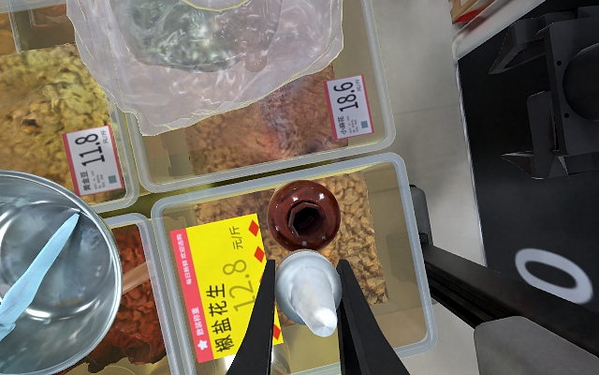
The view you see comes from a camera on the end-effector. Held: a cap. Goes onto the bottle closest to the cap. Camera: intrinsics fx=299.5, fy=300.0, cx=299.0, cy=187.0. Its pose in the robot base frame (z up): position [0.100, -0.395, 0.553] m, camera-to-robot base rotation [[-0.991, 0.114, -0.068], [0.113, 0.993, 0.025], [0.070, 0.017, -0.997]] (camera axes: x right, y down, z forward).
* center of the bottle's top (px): (309, 223)
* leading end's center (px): (304, 279)
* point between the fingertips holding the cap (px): (306, 263)
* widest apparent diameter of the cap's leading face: 63 px
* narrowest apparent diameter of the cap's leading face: 60 px
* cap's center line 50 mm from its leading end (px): (320, 315)
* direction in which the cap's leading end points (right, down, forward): [-0.08, 0.10, 0.99]
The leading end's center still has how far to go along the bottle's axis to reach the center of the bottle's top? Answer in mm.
Can't tell exactly from nearly end-on: about 19 to 37 mm. A side view would help.
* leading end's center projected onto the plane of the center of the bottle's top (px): (299, 260)
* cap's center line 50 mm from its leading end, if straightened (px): (318, 335)
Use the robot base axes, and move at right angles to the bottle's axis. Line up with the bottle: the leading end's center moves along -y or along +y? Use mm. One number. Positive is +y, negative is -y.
-20.2
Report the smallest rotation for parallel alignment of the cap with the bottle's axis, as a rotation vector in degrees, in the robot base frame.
[-6, 1, 0]
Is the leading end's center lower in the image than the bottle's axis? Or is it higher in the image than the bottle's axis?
lower
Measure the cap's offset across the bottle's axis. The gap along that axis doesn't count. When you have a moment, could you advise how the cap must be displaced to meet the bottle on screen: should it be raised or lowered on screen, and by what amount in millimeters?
Raised, 20.9 mm
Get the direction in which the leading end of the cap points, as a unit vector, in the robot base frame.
[0.03, 0.11, -0.99]
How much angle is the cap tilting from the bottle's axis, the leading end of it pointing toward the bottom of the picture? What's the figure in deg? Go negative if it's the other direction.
7
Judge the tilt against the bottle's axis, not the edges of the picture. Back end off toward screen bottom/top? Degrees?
Toward screen top, 7°
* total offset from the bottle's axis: 21.7 mm
